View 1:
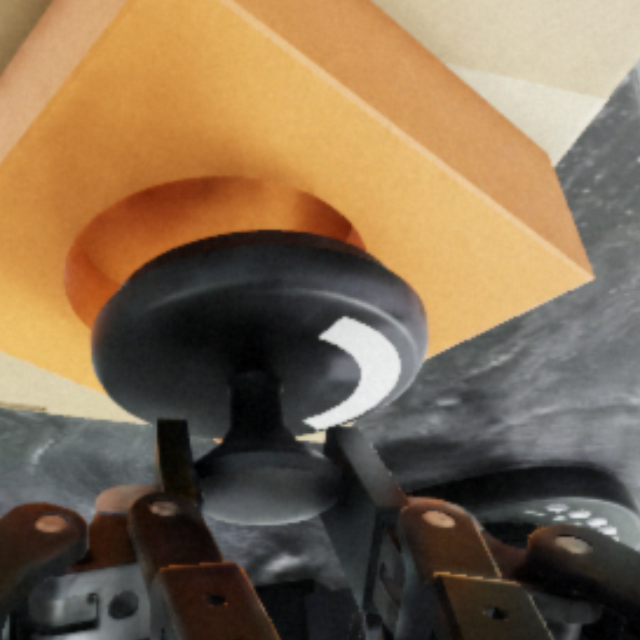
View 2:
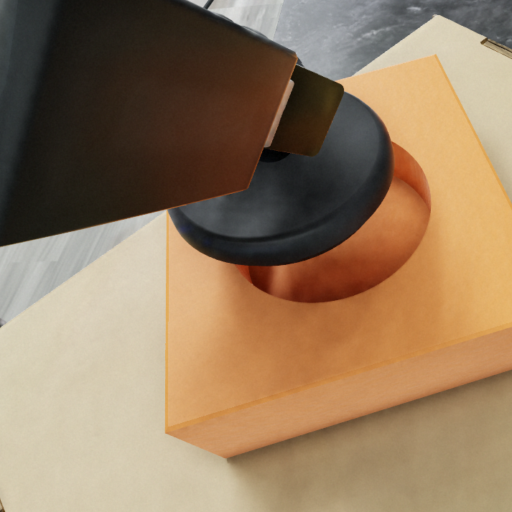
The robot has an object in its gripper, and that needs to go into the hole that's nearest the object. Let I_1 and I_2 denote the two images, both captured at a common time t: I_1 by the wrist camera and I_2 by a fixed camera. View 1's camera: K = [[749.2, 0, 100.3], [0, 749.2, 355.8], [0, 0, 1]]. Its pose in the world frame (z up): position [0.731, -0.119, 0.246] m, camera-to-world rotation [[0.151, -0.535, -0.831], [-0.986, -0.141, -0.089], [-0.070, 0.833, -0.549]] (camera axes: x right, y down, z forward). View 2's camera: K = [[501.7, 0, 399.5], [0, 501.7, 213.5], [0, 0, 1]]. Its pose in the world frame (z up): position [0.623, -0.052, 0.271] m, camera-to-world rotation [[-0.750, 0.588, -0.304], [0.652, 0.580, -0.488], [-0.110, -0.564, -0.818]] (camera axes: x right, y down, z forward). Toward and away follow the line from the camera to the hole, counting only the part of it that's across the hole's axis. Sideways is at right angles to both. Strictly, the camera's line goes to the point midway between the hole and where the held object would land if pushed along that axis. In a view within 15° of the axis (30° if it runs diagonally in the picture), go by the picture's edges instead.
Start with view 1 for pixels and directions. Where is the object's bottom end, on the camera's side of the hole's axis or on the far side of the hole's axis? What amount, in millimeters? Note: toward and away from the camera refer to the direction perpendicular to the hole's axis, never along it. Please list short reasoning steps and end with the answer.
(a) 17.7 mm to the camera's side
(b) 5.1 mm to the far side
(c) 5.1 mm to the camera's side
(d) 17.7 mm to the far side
View 1: leading end at [250, 321], hole at [212, 288]
View 2: leading end at [288, 183], hole at [327, 206]
Let g be the gap along the axis, d the offset away from view 1's camera, and s the offset to the right in view 1
s ≈ 9.2 mm
In view 1 it looks 8.0 mm out along the axis: 0.78 g + 0.63 d - 0.02 s = 8.0
In view 2 it looks -9.6 mm across the axis (right is positive): 0.8 d - 0.6 s = -9.6
Solving: g = 14.6 mm, d = -5.1 mm
=> c
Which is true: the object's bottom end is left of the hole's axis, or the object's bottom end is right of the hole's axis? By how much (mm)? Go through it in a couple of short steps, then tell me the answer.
Leading end at [250, 321], hole at [212, 288]
Gap along the axis ≈ 14.6 mm
Pushed straight in, it lands at [248, 273]
Its miss has a component of 36.8 px right
Scale that way ≈ 4.01 px/mm
Offset = 36.8 / 4.01 = 9.2 mm
=> 9.2 mm right
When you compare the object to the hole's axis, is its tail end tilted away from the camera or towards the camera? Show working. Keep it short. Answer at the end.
If it were straight, the object would be seen about 54° from end-on
It's seen about 57° from end-on
Its tail end leans 57 - 54 = 3° away from the camera, so its leading end points towards the camera
=> Away
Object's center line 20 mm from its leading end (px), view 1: [255, 395]
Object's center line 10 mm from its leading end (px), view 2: [279, 163]
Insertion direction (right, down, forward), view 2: [0.11, 0.56, 0.82]
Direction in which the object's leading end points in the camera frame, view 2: [0.09, 0.61, 0.78]
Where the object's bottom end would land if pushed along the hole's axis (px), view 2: [299, 207]
